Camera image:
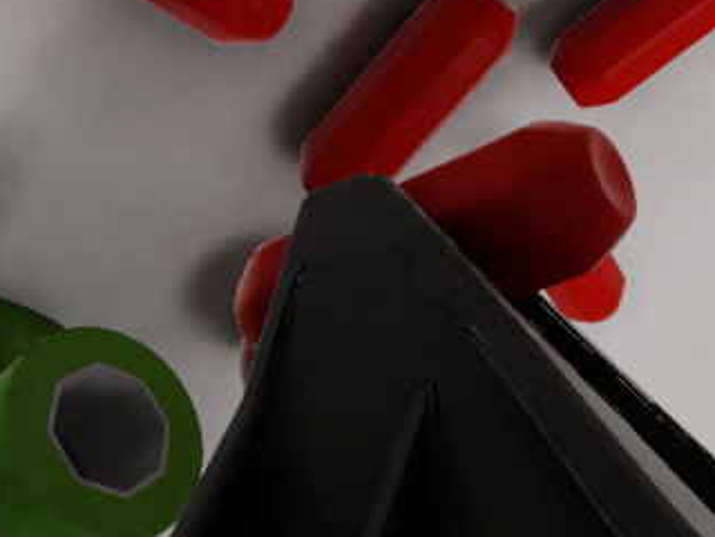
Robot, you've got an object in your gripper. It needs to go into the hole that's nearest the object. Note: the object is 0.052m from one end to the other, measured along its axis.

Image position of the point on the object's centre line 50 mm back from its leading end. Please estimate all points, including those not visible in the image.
[596, 180]

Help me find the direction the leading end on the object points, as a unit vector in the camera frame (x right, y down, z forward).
[-0.79, 0.39, 0.48]

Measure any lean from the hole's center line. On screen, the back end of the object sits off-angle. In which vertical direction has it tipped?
Down

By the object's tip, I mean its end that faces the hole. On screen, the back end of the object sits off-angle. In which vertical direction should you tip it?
Up

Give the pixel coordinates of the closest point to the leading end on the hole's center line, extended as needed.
[260, 312]

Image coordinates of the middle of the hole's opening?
[111, 427]

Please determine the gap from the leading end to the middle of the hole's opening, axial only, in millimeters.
35.0 mm

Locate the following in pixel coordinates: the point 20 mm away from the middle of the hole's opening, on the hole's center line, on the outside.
[192, 365]

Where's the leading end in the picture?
[264, 316]

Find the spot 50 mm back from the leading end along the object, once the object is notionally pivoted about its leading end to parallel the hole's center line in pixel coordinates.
[549, 97]

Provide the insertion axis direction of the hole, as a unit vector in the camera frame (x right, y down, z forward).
[-0.69, 0.57, 0.45]

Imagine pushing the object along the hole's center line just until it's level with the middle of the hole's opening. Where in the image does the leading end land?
[115, 430]
